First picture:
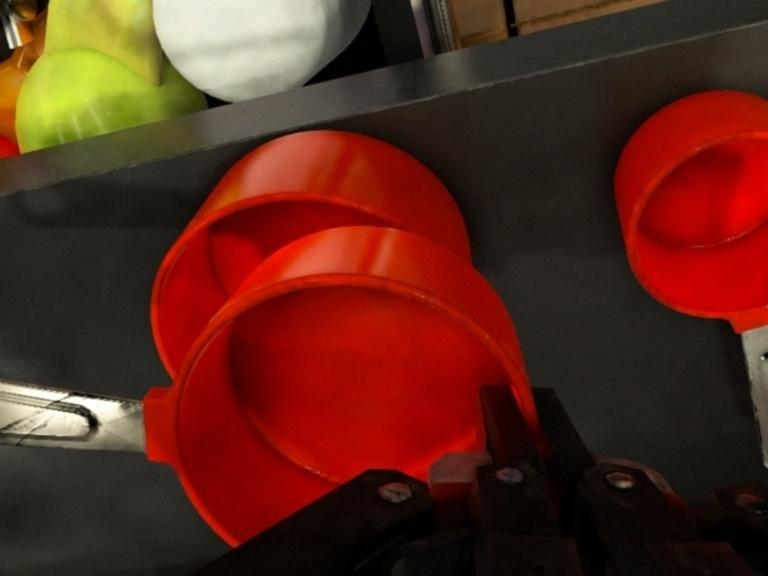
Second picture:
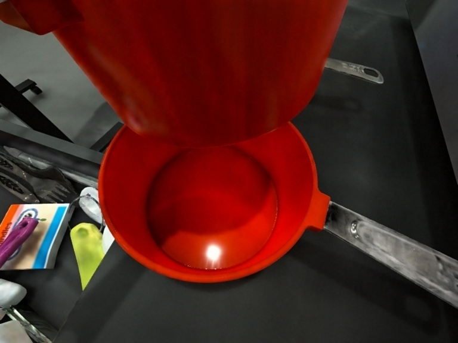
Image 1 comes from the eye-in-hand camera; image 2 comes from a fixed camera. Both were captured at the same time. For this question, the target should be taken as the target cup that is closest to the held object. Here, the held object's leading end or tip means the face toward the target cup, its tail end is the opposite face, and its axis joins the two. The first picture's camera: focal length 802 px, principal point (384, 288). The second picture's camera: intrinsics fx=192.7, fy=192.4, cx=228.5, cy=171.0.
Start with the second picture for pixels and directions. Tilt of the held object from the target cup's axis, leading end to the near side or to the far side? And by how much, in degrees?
6 degrees to the near side

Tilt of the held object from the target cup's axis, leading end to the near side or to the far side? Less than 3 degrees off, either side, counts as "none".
near side

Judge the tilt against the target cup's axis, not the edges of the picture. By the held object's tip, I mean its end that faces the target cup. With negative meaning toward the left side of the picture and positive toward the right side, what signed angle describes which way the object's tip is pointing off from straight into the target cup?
+9°

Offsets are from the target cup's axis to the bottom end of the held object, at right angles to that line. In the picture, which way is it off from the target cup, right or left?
right

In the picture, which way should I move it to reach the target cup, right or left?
left

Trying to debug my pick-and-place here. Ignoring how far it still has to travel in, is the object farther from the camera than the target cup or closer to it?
Farther
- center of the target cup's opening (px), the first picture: (312, 341)
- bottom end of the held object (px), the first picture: (369, 366)
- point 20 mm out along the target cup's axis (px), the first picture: (299, 390)
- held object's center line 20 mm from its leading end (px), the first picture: (359, 411)
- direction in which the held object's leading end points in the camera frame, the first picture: [0.09, -0.38, 0.92]
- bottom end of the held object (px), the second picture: (214, 77)
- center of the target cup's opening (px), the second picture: (212, 160)
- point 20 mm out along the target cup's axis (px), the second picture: (211, 127)
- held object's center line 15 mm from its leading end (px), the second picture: (206, 29)
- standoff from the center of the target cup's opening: 23.1 mm
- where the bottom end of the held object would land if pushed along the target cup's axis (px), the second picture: (215, 122)
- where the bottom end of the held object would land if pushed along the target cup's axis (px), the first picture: (378, 310)

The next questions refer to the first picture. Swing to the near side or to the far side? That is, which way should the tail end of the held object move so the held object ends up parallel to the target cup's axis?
far side

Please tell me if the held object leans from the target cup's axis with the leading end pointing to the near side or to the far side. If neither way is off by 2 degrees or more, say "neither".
far side
